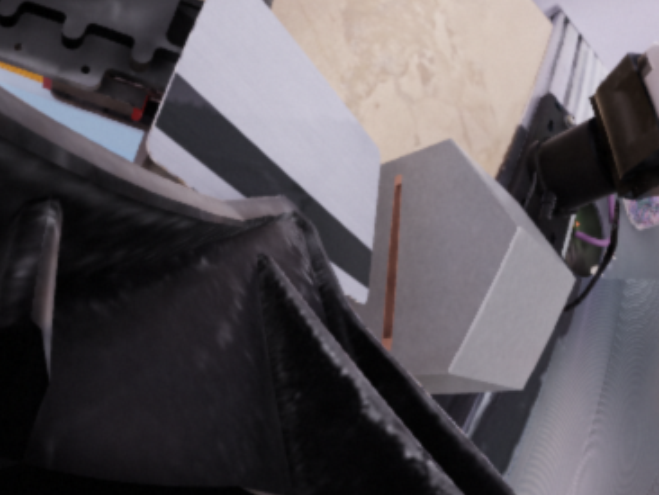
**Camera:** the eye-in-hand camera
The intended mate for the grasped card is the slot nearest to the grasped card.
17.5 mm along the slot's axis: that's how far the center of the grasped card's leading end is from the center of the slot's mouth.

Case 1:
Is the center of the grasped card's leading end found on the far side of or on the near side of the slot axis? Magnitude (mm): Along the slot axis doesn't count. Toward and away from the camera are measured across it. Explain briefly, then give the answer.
Leading end at (373, 223), slot at (392, 257)
Gap along the axis ≈ 17.5 mm
Pushed straight in, it lands at (405, 242)
Its miss has a component of 4.1 px to the near side
Scale that way ≈ 2.16 px/mm
Offset = 4.1 / 2.16 = 1.9 mm
Answer: 1.9 mm to the near side
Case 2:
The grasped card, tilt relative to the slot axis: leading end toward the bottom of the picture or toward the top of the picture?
down
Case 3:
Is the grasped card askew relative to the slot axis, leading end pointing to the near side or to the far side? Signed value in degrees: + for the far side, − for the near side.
12
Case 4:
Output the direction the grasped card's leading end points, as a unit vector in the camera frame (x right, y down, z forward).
[0.52, 0.49, 0.69]
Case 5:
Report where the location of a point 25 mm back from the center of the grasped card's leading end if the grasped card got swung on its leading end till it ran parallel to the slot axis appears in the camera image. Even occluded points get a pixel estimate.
(318, 191)
